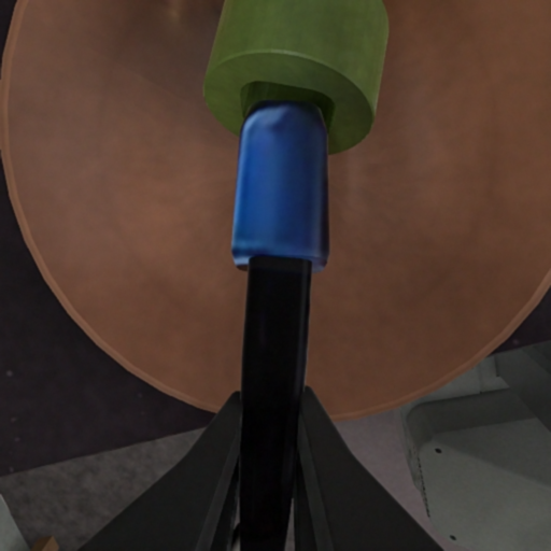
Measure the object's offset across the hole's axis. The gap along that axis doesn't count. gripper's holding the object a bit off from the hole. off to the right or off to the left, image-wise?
to the left

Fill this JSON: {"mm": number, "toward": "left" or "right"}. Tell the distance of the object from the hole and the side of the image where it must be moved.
{"mm": 0.8, "toward": "right"}

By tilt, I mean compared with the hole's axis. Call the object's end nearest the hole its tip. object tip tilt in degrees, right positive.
-10

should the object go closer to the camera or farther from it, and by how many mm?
farther from the camera, 6.6 mm

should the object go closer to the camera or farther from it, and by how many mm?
farther from the camera, 6.6 mm
